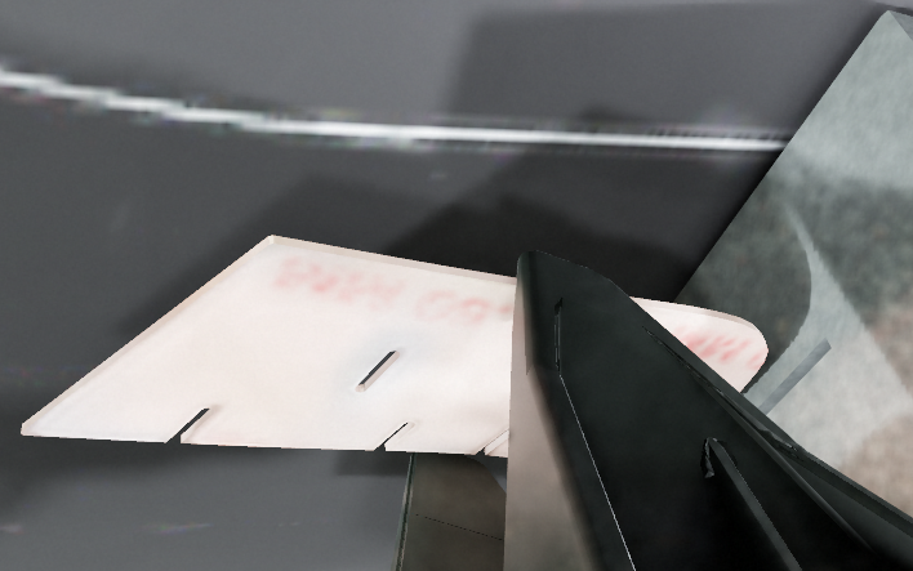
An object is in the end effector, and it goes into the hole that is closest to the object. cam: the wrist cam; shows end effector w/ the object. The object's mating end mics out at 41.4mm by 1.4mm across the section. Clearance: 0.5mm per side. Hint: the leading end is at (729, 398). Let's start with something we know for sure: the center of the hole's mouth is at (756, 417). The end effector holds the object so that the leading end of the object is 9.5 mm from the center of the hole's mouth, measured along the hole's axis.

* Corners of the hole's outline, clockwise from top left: (825, 336), (831, 348), (698, 484), (694, 474)
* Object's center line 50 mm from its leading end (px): (456, 384)
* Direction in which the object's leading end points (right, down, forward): [0.92, 0.04, 0.39]
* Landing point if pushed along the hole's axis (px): (774, 400)
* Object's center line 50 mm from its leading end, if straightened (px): (456, 385)
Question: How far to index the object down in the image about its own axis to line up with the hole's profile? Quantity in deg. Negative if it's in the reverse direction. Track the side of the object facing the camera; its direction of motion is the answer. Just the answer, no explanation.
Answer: 0
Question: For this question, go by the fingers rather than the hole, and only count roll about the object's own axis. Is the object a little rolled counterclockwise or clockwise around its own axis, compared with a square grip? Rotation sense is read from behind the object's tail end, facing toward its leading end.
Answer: Clockwise
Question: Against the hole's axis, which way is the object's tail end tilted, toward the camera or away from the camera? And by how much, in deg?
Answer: 0°
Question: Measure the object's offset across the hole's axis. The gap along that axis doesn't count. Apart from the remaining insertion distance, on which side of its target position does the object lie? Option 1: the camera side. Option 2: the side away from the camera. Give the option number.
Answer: 1
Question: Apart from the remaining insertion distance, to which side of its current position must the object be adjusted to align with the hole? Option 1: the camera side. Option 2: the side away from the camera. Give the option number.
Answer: 2
